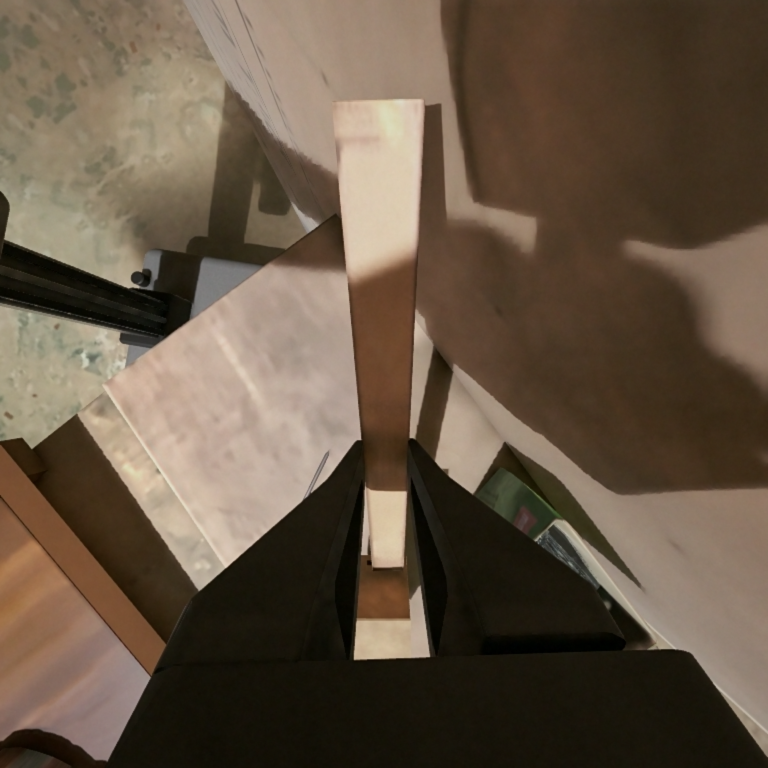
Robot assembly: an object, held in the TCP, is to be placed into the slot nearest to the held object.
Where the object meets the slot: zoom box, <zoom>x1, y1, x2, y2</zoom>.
<zoom>320, 460, 490, 630</zoom>
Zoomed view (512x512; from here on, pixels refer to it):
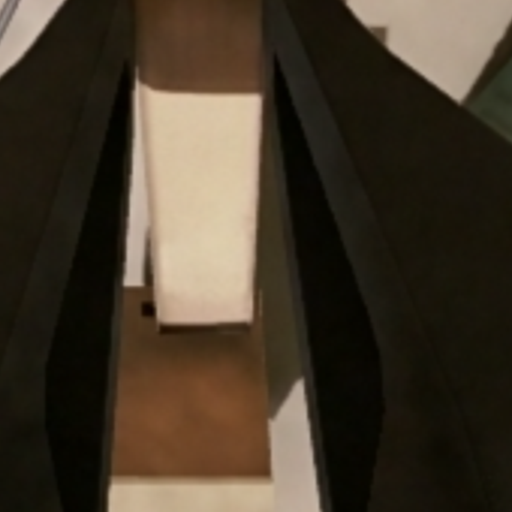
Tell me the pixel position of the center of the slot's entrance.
(187, 309)
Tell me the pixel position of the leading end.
(205, 329)
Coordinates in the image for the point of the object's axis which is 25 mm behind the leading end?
(203, 267)
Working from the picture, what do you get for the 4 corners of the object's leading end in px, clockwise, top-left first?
(158, 325), (251, 323), (251, 334), (158, 336)
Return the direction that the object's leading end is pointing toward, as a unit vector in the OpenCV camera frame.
[0.02, 0.82, 0.57]
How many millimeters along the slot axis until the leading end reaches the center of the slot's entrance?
3.4 mm
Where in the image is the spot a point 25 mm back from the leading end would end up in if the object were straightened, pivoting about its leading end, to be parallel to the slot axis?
(201, 225)
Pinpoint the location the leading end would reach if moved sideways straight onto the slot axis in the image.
(187, 296)
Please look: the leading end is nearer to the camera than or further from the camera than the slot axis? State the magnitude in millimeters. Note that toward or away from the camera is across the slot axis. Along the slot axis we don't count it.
8.2 mm nearer
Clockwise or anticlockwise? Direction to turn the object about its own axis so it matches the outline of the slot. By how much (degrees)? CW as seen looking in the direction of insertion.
1.0° clockwise
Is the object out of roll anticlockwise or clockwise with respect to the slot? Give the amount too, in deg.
1.0° anticlockwise
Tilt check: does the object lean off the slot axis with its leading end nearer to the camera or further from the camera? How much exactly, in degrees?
19.9° further
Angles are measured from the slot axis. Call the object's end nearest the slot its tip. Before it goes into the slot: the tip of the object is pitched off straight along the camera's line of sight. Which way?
Away from the lens
